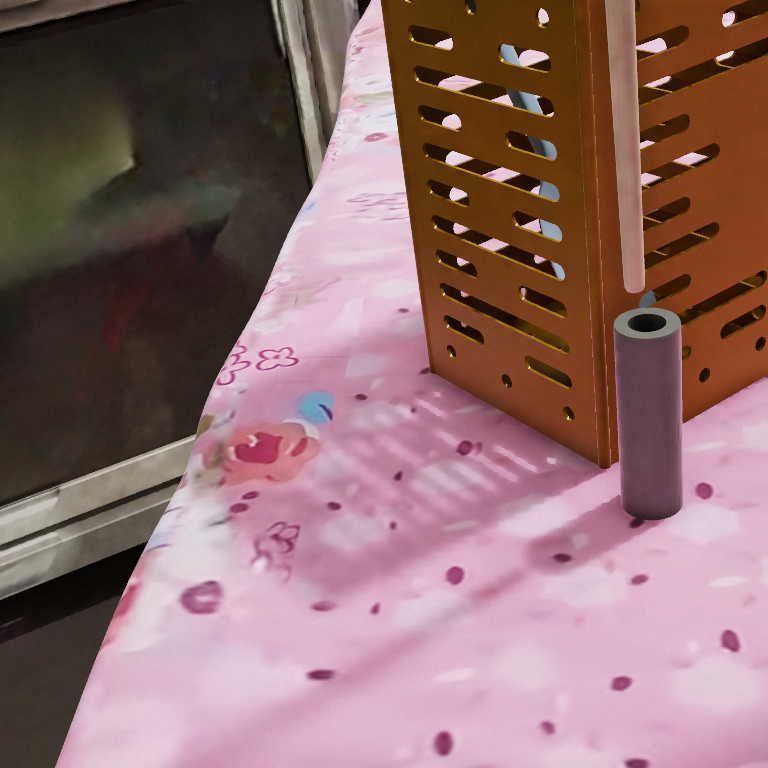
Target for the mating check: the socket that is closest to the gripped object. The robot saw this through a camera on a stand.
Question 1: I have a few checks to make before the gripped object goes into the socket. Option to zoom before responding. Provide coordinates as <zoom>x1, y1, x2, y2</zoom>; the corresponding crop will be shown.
<zoom>530, 190, 720, 380</zoom>
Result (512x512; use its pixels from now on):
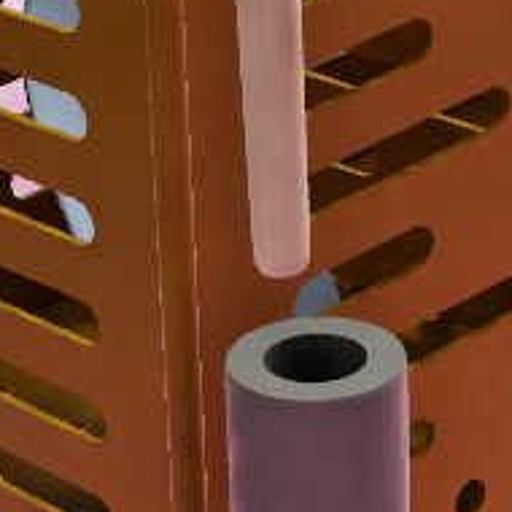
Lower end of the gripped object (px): (282, 269)
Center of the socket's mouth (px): (315, 357)
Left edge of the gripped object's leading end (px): (254, 270)
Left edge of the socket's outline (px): (262, 360)
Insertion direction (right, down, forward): [0.13, 0.85, 0.50]
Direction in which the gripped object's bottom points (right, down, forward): [0.16, 0.81, 0.56]
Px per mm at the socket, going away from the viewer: 5.7
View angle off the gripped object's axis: 59°
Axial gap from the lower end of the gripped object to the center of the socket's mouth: 9.8 mm
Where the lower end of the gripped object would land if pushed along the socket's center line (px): (285, 373)
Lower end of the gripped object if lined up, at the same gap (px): (312, 253)
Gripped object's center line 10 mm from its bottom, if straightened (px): (278, 158)
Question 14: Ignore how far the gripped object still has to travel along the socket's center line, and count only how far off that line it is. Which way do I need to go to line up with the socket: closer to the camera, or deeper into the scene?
Deeper into the scene.
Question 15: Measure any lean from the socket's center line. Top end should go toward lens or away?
away
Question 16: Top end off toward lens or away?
toward
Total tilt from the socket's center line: 4°
